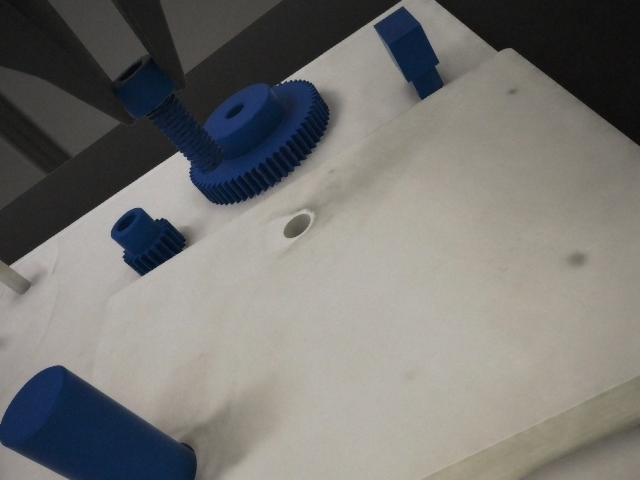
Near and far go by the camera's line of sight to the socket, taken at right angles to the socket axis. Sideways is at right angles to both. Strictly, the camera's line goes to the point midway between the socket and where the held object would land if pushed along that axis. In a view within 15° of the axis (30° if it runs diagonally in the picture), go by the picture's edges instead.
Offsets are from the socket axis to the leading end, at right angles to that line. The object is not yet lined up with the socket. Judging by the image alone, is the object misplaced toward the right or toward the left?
Toward the left

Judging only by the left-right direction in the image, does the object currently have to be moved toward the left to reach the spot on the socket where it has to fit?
No

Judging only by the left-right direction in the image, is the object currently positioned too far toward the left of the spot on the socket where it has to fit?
Yes

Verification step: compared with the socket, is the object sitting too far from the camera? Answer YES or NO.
NO

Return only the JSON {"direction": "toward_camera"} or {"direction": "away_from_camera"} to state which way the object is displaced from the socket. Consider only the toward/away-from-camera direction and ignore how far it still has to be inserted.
{"direction": "toward_camera"}

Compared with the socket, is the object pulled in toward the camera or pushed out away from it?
Pulled in
